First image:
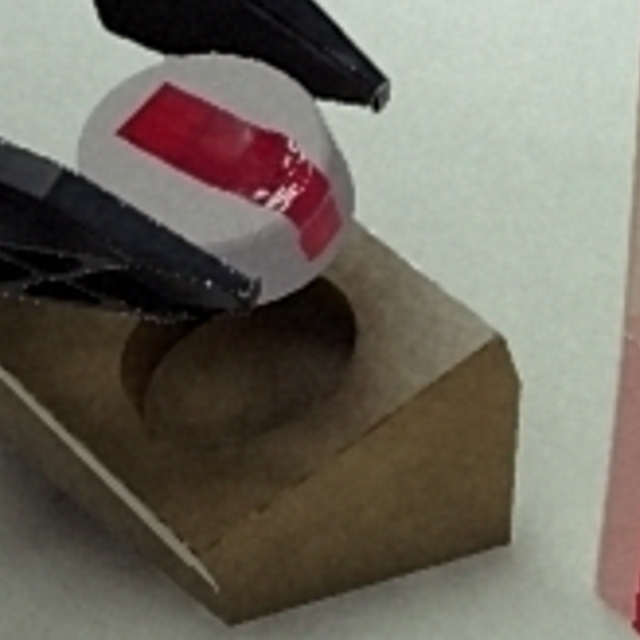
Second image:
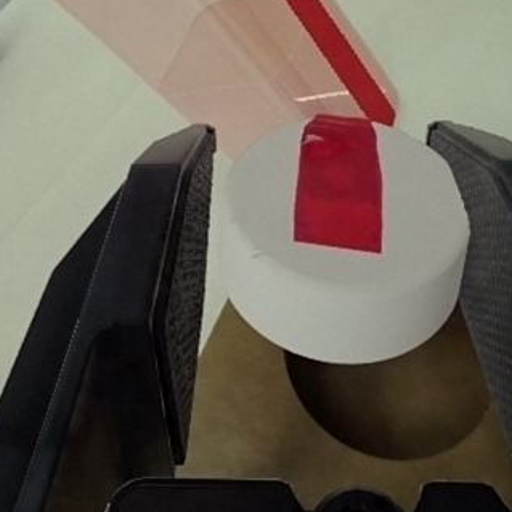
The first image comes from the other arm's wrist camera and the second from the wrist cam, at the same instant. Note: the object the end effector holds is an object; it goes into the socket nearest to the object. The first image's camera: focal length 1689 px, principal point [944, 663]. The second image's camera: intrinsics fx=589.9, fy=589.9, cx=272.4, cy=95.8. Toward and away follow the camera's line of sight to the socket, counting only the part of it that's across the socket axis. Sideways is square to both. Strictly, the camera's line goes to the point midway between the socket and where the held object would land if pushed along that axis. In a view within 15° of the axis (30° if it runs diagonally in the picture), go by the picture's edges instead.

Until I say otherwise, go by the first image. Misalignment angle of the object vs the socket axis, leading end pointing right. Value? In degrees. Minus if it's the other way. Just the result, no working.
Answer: -2

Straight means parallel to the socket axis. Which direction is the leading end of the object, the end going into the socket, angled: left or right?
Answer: left

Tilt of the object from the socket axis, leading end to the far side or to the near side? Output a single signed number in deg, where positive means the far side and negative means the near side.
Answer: +12

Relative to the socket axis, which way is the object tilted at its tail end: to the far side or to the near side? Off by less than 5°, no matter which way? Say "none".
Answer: Near side

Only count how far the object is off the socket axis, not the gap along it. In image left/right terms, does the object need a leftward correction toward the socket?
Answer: Yes

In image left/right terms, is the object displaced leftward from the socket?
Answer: No

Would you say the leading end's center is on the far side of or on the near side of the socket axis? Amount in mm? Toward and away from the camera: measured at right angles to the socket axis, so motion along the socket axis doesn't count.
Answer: Far side, 2.1 mm
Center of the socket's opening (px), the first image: [238, 349]
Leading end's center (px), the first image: [228, 205]
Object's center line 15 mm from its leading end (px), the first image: [202, 146]
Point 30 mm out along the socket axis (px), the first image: [166, 223]
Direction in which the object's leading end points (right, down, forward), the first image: [-0.11, 0.36, 0.92]
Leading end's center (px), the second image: [338, 250]
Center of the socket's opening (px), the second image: [389, 338]
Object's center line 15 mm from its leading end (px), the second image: [345, 186]
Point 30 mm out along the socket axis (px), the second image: [398, 264]
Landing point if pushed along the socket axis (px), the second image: [339, 317]
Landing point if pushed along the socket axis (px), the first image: [288, 318]

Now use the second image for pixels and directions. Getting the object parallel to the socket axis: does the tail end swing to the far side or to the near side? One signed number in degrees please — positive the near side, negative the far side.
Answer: +12
